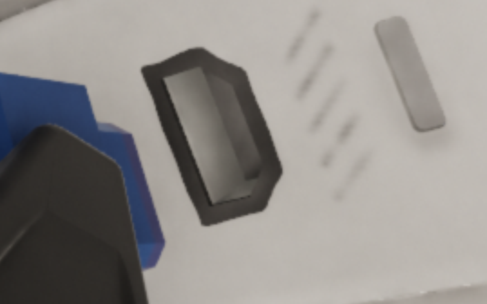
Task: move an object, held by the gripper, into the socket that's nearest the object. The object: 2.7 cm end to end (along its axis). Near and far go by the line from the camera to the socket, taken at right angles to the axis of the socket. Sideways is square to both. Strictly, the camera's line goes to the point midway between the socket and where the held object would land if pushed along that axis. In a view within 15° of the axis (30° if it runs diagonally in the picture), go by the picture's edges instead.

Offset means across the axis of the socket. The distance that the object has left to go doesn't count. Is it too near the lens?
Yes
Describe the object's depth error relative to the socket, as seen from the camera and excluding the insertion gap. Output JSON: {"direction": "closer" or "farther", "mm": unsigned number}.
{"direction": "closer", "mm": 4.0}
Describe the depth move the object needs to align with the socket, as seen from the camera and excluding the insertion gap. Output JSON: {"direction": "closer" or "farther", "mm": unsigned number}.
{"direction": "farther", "mm": 4.0}
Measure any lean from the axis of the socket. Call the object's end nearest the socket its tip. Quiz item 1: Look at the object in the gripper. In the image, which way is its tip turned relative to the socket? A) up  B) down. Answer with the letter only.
B
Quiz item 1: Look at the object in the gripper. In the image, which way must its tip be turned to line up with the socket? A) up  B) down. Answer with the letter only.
A
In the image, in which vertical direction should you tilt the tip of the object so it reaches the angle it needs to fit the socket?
Up
